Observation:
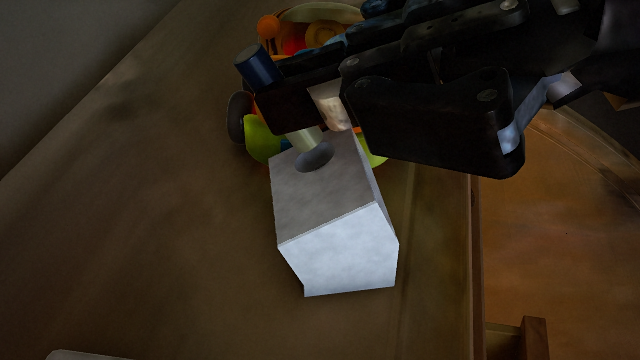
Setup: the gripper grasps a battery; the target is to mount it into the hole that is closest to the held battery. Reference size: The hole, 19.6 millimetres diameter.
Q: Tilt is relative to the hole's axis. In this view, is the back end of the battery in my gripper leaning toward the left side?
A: Yes
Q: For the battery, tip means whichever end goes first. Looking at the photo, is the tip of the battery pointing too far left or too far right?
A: It's pointing too far right.
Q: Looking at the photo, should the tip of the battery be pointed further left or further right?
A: It should be pointed further left.
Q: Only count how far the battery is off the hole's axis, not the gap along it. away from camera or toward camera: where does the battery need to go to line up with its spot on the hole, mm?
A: toward camera, 6.9 mm
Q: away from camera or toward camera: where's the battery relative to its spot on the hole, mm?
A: away from camera, 6.9 mm
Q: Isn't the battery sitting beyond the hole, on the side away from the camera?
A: Yes
